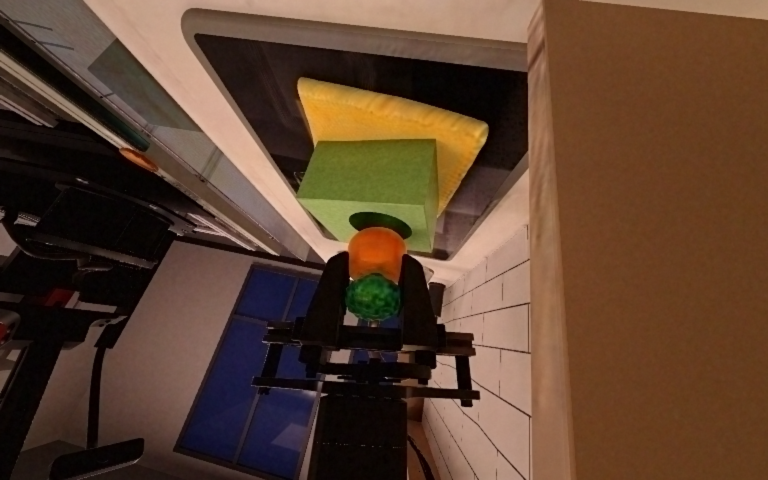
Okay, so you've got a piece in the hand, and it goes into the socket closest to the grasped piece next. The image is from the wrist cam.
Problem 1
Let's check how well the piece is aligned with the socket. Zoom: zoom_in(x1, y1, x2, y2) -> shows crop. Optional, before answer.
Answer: zoom_in(300, 180, 470, 350)
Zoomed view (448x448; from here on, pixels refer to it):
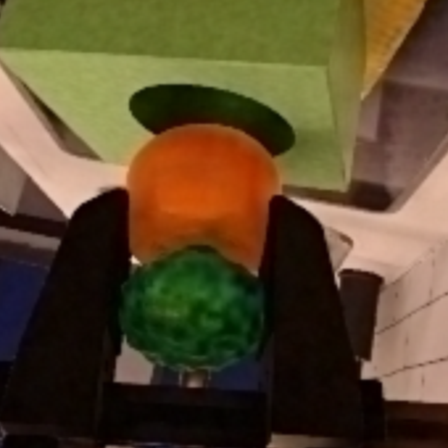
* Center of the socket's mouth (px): [211, 125]
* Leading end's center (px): [205, 167]
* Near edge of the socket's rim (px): [220, 88]
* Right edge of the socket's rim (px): [293, 145]
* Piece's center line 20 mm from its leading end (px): [200, 236]
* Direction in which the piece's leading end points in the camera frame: [0.03, -0.76, 0.65]
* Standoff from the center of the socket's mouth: 8 mm
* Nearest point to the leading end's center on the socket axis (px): [204, 157]
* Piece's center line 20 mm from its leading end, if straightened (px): [186, 246]
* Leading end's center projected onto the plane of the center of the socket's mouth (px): [212, 137]
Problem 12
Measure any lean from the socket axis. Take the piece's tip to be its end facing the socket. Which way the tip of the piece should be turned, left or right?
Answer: It should be turned to the right.
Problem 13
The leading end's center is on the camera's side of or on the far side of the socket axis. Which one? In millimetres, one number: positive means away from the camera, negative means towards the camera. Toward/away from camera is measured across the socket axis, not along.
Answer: 7
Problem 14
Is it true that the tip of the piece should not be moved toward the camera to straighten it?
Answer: No
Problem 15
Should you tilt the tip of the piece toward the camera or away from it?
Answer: toward
